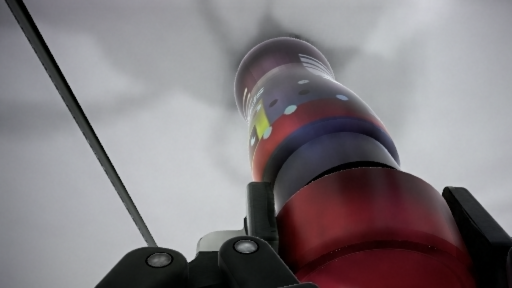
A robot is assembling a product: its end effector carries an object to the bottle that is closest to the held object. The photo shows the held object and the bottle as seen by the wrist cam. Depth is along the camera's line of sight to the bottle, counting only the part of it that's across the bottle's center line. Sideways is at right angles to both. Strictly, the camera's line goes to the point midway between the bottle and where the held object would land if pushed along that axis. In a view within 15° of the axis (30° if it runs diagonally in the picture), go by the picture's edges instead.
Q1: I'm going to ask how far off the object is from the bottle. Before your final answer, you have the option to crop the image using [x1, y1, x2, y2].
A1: [200, 28, 460, 288]
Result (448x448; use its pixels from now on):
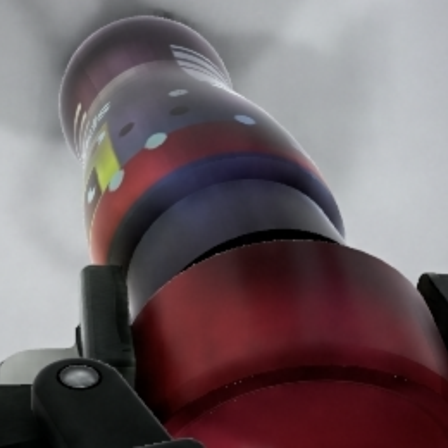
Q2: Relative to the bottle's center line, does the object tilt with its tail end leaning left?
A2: Yes
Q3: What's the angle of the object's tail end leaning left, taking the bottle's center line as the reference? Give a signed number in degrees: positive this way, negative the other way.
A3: 11
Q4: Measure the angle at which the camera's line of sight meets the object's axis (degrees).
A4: 43
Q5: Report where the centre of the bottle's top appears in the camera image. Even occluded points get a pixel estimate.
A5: (261, 331)
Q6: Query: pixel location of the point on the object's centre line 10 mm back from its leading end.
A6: (284, 407)
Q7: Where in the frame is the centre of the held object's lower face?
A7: (275, 363)
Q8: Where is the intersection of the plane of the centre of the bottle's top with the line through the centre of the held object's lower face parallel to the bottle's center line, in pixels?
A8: (257, 329)
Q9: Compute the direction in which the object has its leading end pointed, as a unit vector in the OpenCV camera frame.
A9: [0.02, -0.54, 0.84]
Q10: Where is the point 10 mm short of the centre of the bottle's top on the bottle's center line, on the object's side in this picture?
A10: (279, 367)
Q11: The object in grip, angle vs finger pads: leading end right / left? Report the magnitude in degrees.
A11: 1° right
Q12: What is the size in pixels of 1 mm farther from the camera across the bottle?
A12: 4.4
